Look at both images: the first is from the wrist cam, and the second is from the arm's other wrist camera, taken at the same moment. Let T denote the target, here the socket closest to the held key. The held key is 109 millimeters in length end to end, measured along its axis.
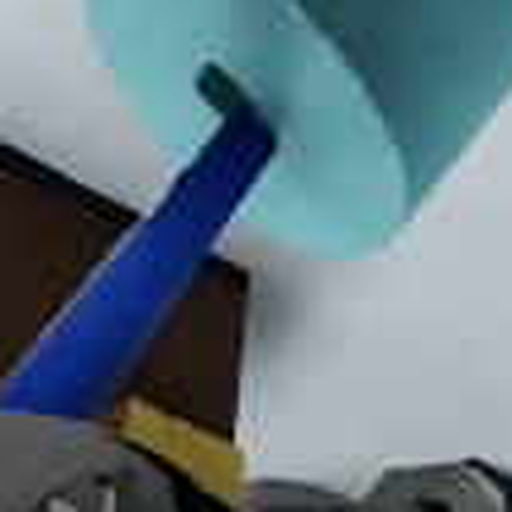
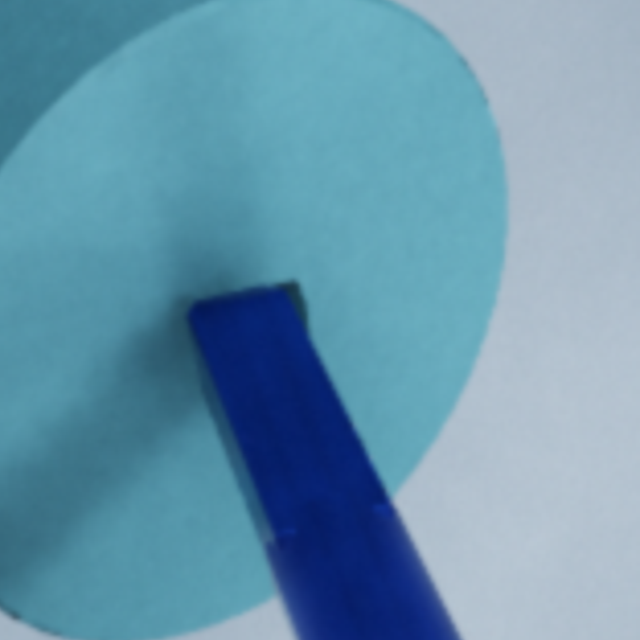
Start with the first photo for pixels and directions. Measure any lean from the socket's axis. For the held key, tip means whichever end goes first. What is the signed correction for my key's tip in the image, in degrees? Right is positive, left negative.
4°

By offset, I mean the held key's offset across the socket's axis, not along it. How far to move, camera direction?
3.1 mm away from the camera.

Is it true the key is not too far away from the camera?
Yes

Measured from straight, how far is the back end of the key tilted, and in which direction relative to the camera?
23°, toward the camera

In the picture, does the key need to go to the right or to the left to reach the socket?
It needs to go to the left.
